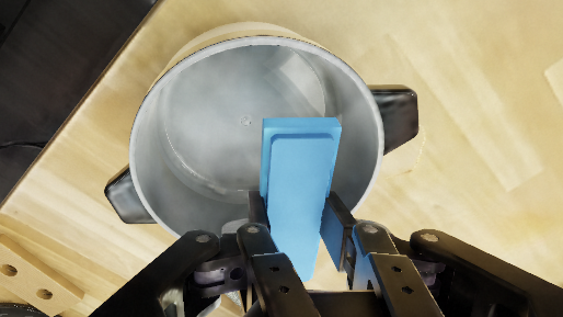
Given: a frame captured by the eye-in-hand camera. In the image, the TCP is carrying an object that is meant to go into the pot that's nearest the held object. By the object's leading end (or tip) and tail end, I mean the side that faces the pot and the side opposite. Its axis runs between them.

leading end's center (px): [289, 203]
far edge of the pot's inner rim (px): [280, 252]
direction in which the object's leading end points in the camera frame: [0.02, -0.56, 0.83]
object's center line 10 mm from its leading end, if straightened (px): [293, 215]
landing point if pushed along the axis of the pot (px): [287, 197]

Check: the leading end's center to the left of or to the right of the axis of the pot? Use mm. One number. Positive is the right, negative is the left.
11.6

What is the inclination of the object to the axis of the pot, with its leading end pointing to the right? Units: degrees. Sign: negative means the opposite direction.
4

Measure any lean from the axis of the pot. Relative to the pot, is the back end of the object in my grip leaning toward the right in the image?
No

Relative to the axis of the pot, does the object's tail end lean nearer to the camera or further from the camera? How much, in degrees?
further, 1 degree

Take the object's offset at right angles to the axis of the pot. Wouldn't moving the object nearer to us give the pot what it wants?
Yes

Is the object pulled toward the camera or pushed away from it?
pushed
